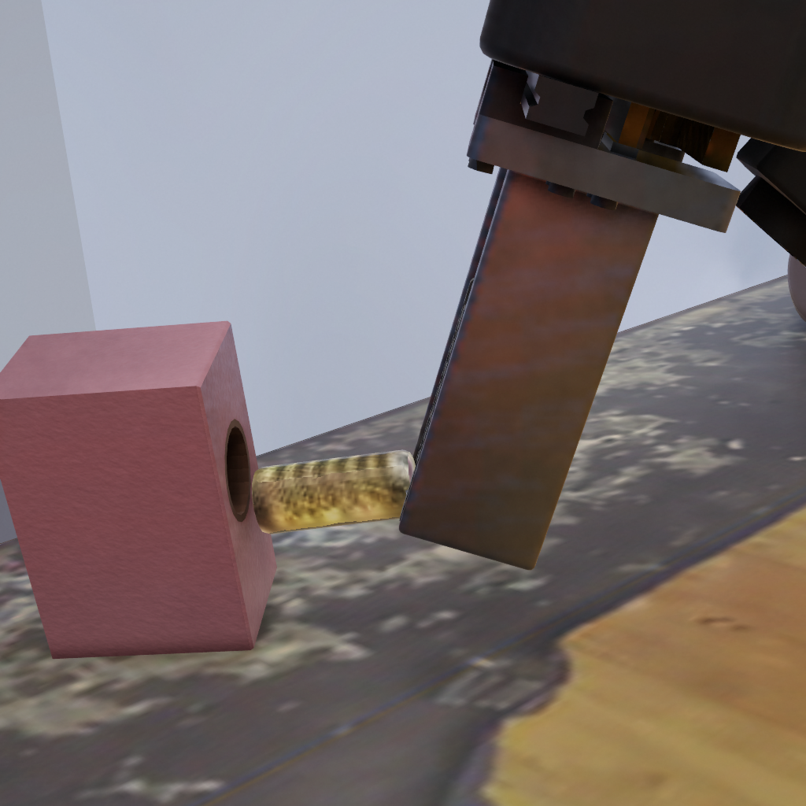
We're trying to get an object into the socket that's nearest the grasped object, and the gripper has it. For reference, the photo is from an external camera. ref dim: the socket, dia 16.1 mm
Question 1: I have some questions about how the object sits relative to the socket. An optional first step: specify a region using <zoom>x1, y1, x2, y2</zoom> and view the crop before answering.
<zoom>150, 380, 450, 680</zoom>
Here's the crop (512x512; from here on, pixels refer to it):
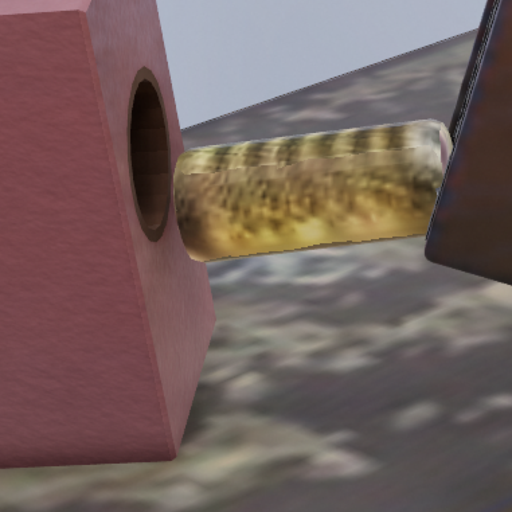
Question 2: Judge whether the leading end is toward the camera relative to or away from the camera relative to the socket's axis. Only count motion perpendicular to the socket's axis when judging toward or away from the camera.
away
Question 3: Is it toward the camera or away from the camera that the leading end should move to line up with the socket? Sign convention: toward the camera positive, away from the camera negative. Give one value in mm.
3
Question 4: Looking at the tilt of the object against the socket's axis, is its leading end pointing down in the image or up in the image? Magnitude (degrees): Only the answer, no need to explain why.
down, 4°
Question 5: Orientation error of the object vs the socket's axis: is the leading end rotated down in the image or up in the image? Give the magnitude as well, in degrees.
down, 4°
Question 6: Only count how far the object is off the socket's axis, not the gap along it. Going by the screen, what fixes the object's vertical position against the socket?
Bring it higher
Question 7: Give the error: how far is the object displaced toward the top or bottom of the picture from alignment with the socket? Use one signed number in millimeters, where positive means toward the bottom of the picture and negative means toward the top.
+6 mm
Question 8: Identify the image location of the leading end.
[183, 207]
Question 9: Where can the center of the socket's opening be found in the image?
[150, 154]
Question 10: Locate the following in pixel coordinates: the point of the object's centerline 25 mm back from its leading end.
[411, 179]
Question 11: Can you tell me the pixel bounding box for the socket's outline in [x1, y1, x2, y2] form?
[130, 79, 168, 229]
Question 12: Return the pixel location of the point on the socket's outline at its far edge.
[168, 154]
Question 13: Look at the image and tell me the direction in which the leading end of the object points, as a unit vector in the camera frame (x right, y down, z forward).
[-0.98, 0.13, 0.12]
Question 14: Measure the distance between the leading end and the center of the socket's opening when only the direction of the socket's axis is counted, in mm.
3 mm
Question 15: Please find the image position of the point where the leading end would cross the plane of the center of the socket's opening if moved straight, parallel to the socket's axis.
[158, 208]
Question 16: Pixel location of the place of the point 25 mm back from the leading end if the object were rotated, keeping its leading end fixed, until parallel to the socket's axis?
[412, 194]
